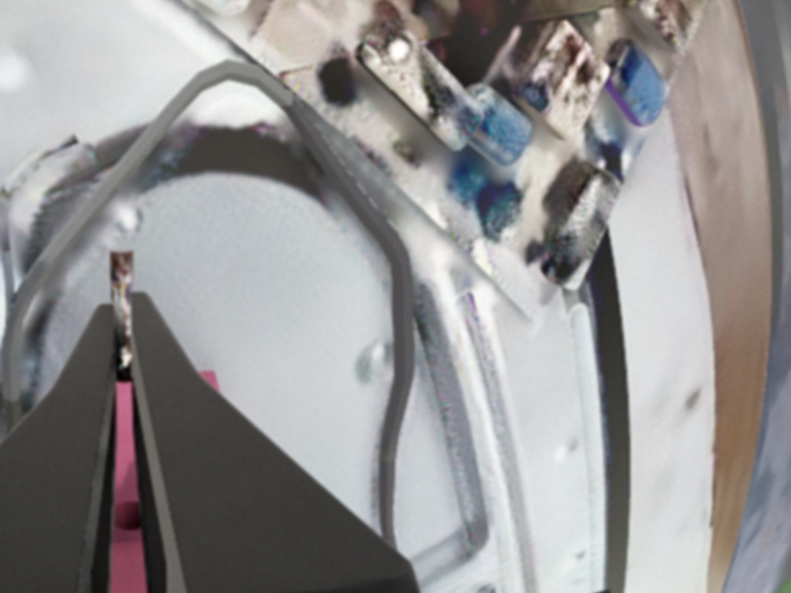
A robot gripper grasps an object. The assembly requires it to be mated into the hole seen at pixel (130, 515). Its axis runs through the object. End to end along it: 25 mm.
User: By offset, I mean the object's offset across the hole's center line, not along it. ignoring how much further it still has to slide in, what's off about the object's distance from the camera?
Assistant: it's too far
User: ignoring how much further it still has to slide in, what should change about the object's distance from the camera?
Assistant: make it closer
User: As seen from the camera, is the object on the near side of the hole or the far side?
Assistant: far
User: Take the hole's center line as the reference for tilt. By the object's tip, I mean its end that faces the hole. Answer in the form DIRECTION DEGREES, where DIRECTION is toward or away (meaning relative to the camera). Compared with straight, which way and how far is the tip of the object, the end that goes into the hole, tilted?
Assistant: toward 6
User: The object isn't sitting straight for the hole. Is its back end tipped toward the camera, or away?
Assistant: Away
